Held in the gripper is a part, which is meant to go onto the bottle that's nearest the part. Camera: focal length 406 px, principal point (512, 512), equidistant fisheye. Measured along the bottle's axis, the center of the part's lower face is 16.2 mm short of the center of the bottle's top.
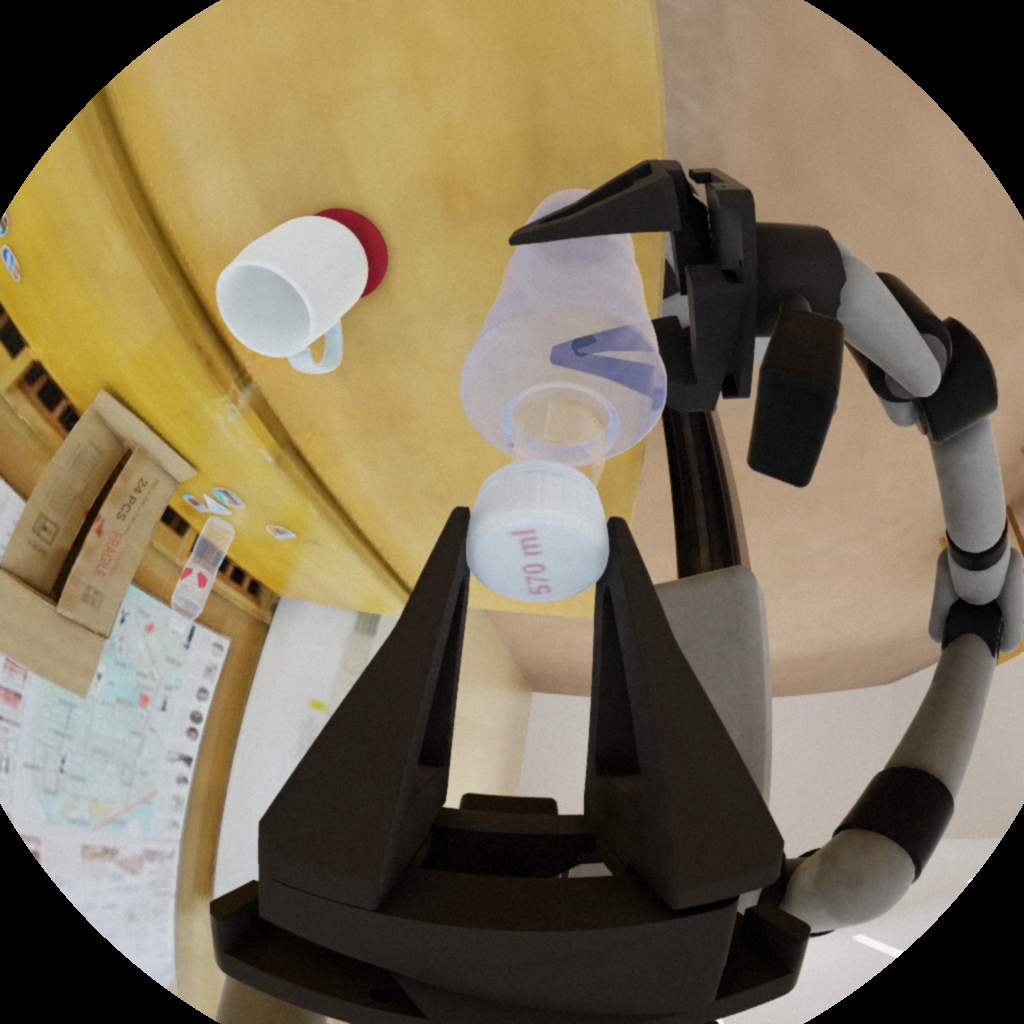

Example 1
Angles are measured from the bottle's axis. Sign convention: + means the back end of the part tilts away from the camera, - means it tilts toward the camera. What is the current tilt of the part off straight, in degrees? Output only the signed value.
-13

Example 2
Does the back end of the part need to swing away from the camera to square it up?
Yes

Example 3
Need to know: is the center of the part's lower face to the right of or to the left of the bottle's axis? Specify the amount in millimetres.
3.5 mm left

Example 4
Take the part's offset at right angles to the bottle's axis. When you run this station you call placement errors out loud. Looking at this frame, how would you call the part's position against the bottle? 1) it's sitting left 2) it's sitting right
1

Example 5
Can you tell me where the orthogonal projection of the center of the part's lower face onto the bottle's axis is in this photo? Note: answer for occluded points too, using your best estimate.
(550, 517)

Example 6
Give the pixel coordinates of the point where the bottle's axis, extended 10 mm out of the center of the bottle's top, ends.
(552, 498)

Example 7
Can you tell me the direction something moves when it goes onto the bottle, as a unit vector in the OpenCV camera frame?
[0.15, -0.83, 0.54]

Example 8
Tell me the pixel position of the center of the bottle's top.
(556, 469)

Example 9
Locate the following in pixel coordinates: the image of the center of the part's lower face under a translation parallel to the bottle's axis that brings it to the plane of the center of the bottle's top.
(544, 461)

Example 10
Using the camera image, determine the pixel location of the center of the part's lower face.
(538, 508)

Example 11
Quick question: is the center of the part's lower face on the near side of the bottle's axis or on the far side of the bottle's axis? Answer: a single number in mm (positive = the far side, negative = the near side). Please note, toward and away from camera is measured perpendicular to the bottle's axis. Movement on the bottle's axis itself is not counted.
-3.2

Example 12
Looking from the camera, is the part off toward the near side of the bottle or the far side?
Near side

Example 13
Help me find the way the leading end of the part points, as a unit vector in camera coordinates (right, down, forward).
[0.07, -0.69, 0.72]
